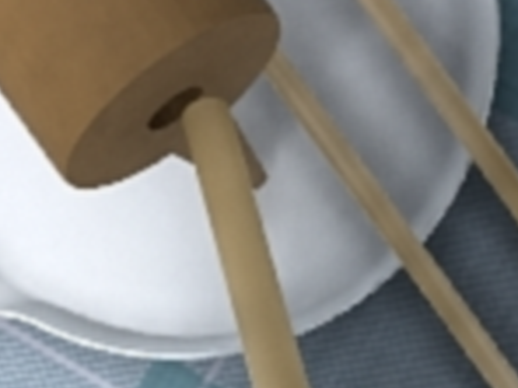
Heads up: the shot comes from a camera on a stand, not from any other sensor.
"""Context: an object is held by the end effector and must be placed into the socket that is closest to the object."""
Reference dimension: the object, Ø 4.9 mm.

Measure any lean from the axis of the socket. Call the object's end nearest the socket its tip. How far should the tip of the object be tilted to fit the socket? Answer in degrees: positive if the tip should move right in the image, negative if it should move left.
-18°
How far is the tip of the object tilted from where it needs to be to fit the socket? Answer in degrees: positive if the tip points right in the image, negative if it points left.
+18°
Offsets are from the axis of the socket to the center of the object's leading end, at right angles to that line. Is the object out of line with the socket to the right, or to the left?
right
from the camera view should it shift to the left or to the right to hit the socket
to the left
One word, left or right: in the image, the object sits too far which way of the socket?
right
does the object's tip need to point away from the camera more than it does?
no
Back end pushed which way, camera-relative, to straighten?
Away from the camera.
